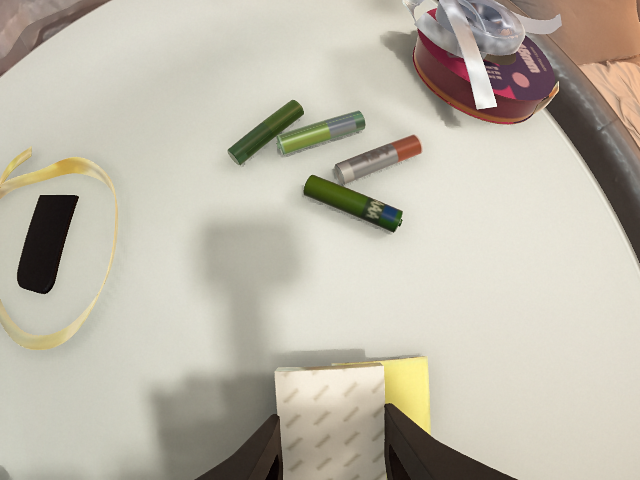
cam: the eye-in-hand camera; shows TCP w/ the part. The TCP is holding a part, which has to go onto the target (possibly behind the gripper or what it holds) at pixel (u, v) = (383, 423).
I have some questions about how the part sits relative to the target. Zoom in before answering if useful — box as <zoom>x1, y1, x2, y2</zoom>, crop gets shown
<zoom>100, 110, 470, 480</zoom>
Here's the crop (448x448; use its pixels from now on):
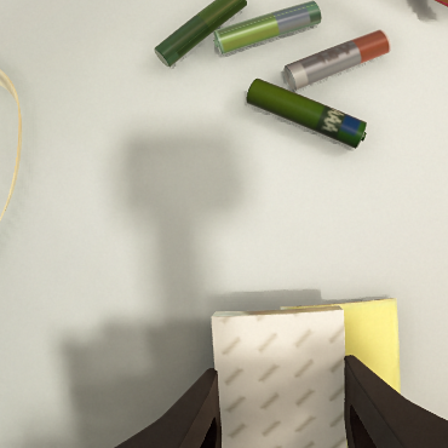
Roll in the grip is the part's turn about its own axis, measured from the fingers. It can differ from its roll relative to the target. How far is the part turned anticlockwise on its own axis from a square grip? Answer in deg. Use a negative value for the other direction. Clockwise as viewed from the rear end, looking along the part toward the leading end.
+0.9
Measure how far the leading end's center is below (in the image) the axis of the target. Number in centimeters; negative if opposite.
+0.03
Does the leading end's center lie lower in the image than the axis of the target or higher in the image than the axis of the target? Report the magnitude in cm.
lower, 0.03 cm
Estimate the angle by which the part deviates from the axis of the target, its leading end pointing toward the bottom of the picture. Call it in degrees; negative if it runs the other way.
-7.0
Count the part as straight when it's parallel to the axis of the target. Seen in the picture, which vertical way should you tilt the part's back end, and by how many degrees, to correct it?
Up, 7.0°
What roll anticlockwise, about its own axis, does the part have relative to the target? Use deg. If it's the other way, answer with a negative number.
+0.5
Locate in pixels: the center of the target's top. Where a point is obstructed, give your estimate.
(342, 379)
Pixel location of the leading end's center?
(281, 388)
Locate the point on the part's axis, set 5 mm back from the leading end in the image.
(281, 394)
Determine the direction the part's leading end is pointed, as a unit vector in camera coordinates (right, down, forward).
[0.02, 0.21, 0.98]
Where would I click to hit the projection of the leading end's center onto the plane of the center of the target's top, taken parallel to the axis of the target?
(281, 382)
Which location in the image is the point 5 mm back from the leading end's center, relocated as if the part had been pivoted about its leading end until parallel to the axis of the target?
(281, 392)
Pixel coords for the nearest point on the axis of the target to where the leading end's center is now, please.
(346, 385)
